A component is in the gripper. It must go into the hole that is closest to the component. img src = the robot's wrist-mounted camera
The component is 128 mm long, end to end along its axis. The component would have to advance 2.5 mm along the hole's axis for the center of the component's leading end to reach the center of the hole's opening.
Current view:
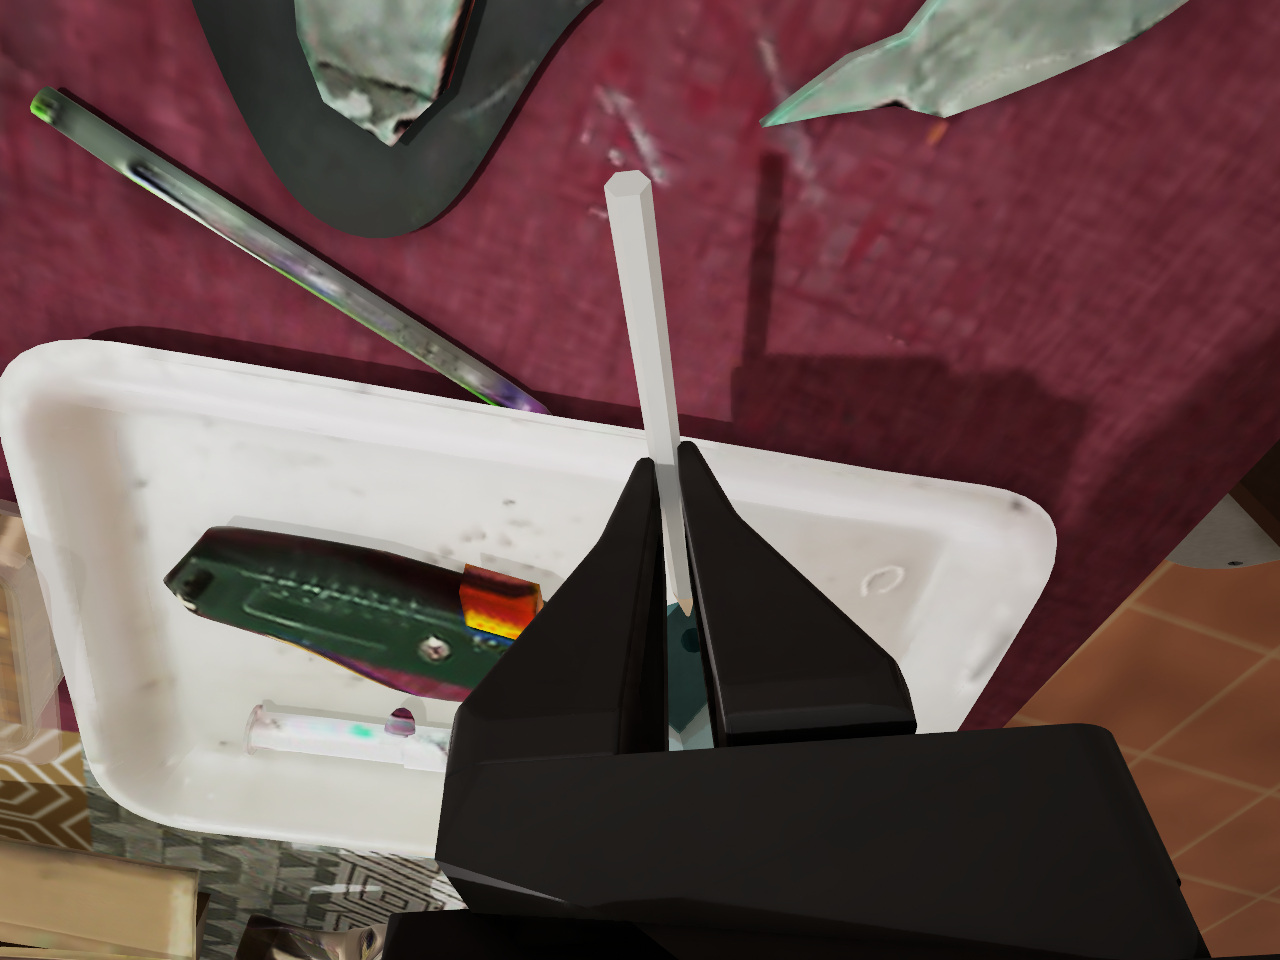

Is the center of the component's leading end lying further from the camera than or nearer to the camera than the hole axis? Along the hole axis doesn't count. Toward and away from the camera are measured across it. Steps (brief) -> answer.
Leading end at (687, 614), hole at (694, 640)
Gap along the axis ≈ 2.5 mm
Pushed straight in, it lands at (688, 618)
Its miss has a component of 22.2 px further from the camera
Scale that way ≈ 3.56 px/mm
Offset = 22.2 / 3.56 = 6.2 mm
Final answer: further
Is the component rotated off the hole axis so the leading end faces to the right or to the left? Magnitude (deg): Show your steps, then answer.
Leading end at (687, 614)
50 mm back along its center line: (673, 508)
If it were straight, that would be at (670, 508)
The difference has a component of 3.0 px to the right
At about 4.79 px/mm, that's 3.0 / 4.79 = 0.6 mm
Its back end leans asin(0.6 / 50) = 1° that way, so its leading end points to the left
Final answer: 1° left
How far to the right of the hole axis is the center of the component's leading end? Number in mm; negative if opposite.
-0.5
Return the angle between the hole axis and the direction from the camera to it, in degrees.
24
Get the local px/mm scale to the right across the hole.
3.9
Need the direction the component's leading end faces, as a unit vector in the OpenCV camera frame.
[0.11, 0.57, 0.81]
